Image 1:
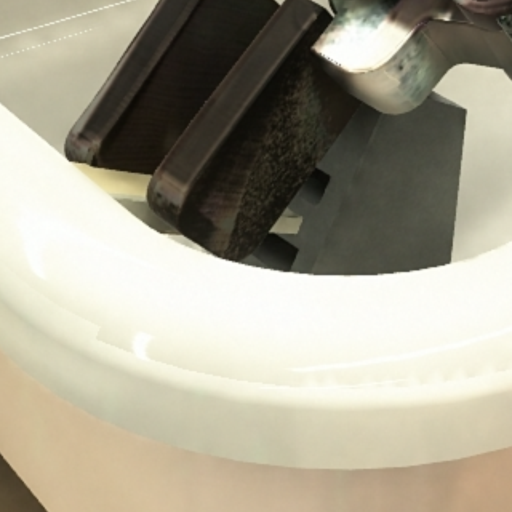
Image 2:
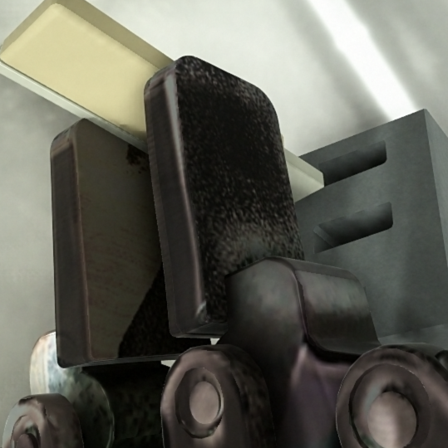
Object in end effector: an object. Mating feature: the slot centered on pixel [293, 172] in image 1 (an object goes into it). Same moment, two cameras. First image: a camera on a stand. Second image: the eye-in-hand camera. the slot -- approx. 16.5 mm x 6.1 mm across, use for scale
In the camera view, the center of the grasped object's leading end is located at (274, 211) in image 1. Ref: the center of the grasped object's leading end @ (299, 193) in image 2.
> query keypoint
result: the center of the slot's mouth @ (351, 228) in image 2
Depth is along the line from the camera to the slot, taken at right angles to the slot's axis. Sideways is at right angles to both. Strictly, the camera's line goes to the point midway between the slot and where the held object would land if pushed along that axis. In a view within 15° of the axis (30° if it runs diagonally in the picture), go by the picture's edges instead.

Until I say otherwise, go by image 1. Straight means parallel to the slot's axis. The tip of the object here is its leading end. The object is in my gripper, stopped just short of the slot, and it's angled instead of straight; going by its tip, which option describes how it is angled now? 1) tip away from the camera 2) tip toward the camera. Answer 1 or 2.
1

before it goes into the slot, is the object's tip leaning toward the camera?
no

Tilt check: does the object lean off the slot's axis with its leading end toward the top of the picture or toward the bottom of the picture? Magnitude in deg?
Up, 1°

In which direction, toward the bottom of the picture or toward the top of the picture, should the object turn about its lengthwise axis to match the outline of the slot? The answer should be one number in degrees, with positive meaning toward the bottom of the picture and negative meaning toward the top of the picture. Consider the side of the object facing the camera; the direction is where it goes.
3

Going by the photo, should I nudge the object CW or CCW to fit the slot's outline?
Nudge it 3° CW.

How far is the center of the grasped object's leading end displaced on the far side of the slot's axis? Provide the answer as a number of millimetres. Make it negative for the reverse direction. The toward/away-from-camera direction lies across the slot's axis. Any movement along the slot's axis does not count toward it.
-4.2

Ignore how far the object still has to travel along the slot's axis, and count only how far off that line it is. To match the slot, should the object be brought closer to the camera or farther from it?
Farther

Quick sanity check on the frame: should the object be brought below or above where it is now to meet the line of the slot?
Above

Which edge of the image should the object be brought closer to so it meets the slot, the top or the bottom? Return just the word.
top

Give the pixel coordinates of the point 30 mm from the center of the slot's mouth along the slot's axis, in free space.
(165, 149)

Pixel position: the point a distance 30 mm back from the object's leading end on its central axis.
(156, 200)

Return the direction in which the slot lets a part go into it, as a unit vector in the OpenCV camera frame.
[0.63, 0.10, 0.77]

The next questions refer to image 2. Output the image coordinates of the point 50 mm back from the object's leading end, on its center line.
(61, 48)

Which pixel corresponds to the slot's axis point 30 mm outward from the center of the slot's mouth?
(255, 142)

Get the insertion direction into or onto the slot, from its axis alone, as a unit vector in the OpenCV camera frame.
[0.56, 0.53, 0.64]

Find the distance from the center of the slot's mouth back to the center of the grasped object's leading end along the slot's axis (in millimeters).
7.8 mm

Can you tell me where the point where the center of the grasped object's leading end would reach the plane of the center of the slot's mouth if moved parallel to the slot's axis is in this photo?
(321, 212)

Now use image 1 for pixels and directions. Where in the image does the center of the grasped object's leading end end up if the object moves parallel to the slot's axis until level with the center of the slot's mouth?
(304, 215)
